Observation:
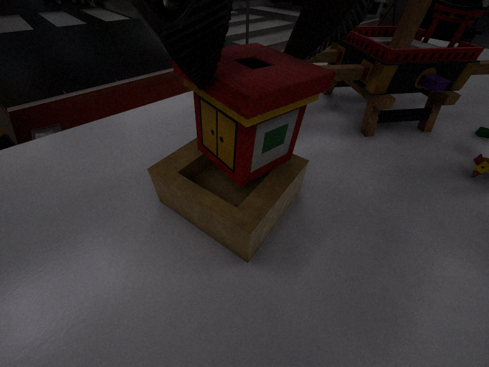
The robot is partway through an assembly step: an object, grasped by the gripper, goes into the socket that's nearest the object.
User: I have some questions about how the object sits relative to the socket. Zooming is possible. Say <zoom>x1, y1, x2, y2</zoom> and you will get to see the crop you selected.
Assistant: <zoom>140, 10, 390, 260</zoom>
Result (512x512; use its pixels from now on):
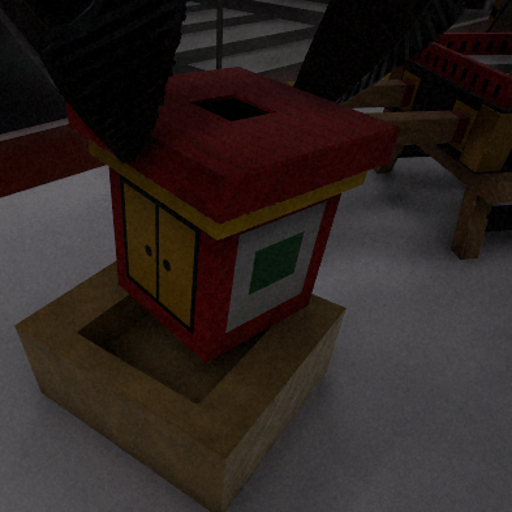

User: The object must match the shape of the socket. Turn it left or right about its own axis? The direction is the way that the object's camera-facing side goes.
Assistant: right

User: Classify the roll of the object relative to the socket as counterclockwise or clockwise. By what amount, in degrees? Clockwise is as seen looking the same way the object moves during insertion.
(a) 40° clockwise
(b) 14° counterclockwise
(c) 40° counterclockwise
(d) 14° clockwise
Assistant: d

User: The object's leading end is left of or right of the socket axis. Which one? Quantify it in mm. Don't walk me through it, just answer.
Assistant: right, 11.7 mm

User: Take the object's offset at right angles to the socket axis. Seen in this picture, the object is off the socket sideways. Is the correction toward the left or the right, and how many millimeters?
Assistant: Toward the left, 11.7 mm

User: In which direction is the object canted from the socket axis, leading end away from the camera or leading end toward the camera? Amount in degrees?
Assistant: toward, 1°

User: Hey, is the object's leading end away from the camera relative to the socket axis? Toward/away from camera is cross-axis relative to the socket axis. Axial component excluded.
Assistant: yes

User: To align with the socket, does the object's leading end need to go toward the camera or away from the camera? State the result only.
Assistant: toward

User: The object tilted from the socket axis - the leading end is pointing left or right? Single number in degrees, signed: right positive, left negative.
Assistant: -3

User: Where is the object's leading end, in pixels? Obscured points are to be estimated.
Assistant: (213, 295)

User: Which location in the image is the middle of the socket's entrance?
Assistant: (183, 322)

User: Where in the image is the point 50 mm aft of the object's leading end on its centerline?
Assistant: (226, 169)

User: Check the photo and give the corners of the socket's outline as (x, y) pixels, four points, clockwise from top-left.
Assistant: (75, 332), (172, 263), (284, 313), (197, 405)

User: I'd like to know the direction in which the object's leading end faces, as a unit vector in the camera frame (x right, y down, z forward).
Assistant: [-0.08, 0.70, 0.71]

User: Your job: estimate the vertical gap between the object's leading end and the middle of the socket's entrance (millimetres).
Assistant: 2.3 mm

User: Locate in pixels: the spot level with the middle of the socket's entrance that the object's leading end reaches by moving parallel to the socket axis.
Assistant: (213, 300)

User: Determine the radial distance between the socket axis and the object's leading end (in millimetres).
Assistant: 18.0 mm
